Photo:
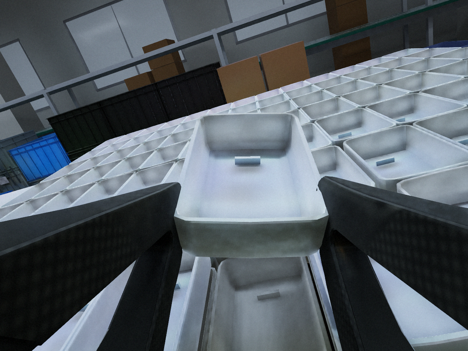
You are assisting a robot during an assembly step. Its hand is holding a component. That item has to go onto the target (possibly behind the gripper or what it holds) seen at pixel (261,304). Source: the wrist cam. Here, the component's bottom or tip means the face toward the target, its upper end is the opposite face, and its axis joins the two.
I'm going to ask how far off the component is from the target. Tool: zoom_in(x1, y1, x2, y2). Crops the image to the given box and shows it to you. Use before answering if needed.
zoom_in(140, 81, 410, 351)
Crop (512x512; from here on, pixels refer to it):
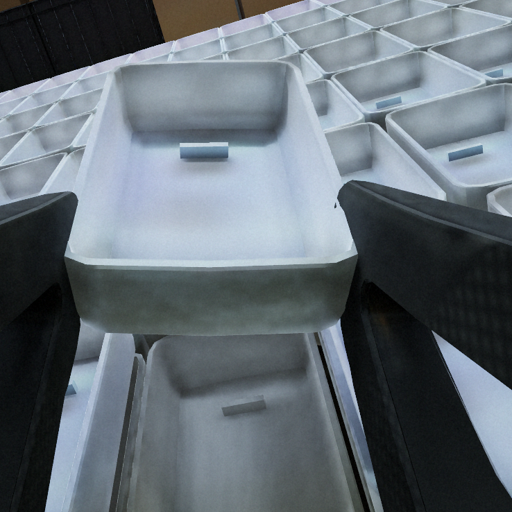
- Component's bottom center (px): [205, 216]
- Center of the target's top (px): [231, 423]
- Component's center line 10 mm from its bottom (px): [205, 172]
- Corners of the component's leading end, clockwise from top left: [128, 137], [279, 135], [330, 342], [90, 342]
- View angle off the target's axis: 42°
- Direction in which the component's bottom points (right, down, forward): [0.03, 0.80, 0.60]
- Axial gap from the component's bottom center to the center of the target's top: 37.7 mm
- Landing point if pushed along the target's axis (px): [253, 367]
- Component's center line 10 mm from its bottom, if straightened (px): [190, 168]
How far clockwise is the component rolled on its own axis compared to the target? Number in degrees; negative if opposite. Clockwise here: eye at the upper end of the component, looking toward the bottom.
1
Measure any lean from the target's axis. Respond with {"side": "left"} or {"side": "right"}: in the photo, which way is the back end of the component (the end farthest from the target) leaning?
{"side": "right"}
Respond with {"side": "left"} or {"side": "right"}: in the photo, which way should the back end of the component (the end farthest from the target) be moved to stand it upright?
{"side": "left"}
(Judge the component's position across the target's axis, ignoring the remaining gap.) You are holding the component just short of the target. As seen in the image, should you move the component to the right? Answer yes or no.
No
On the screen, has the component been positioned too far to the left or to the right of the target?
It has been positioned too far to the right.
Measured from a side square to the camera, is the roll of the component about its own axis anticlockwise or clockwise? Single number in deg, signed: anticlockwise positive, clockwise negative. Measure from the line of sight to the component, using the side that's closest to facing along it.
1
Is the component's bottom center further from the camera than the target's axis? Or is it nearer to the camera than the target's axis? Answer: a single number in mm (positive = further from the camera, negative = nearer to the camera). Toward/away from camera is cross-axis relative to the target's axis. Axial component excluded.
11.8
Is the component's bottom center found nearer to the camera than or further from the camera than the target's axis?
Further
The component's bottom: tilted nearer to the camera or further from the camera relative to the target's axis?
Further
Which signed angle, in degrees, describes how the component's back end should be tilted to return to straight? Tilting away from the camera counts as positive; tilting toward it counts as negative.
+16°
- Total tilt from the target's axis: 20°
